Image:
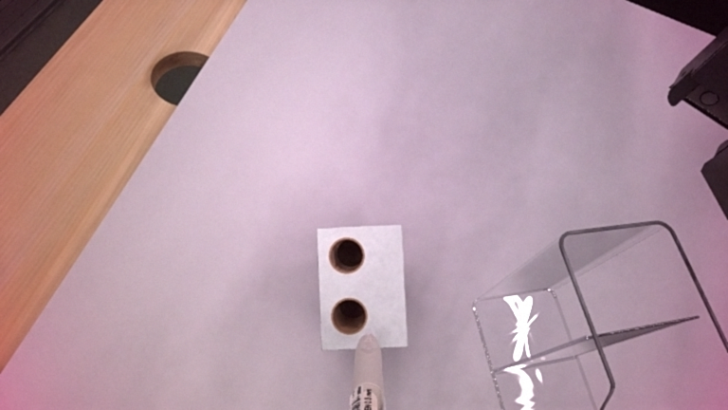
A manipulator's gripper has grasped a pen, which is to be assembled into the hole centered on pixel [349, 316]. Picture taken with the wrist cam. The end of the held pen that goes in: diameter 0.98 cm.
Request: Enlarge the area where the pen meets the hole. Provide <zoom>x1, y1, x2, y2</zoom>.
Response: <zoom>300, 270, 420, 390</zoom>
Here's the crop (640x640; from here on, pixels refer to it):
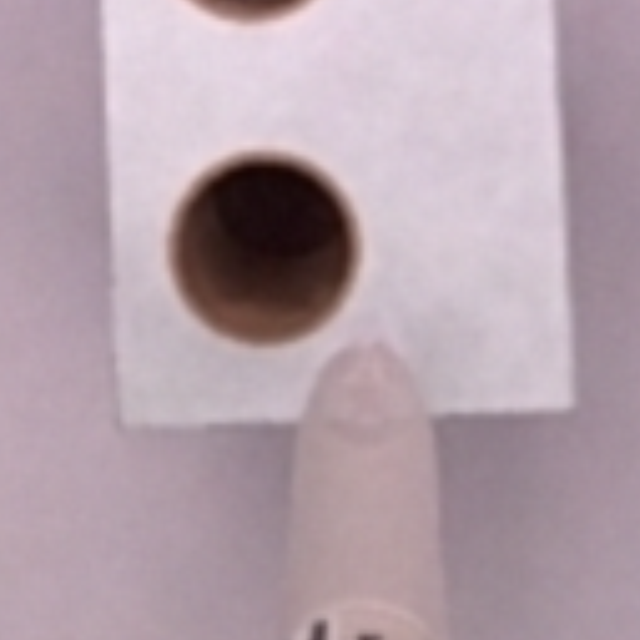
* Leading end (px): (367, 335)
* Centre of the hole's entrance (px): (264, 248)
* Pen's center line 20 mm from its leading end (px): (365, 437)
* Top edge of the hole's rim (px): (264, 159)
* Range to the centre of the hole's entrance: 22.3 cm
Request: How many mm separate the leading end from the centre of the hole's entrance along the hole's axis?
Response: Hard to tell when looking along the axis: about 0 to 16 mm. A side view would settle it.
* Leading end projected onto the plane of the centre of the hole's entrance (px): (367, 319)
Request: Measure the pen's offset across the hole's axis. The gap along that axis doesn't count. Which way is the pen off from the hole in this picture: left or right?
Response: right
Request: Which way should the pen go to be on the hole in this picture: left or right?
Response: left
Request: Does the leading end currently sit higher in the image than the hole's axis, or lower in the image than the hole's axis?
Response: Lower
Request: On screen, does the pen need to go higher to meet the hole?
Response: Yes
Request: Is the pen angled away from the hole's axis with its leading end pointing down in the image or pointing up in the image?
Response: Up
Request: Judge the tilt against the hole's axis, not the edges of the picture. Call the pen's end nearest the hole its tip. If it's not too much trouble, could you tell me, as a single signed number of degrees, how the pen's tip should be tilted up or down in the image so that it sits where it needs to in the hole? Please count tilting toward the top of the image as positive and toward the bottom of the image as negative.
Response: -10°
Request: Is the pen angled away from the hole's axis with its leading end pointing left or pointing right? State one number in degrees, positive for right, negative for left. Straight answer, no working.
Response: 0
